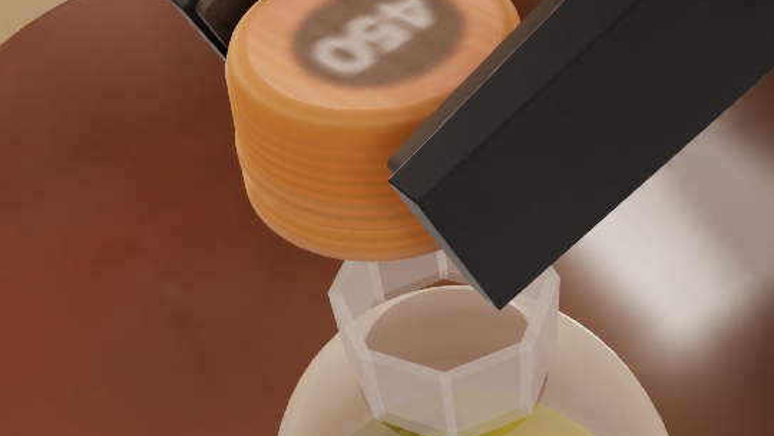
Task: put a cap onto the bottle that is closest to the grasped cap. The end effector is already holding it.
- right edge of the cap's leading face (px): (515,147)
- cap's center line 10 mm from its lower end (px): (373,96)
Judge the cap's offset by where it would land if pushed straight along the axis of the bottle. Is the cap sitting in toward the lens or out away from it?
out
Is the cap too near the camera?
No
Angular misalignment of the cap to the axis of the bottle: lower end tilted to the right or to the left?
left
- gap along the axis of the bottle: 10.4 mm
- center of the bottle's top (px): (439,285)
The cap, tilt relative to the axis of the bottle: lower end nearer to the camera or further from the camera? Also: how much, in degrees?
2.5° nearer
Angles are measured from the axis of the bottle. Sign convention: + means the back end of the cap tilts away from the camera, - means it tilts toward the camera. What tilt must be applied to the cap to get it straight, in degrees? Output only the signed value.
-2.5
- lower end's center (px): (377,162)
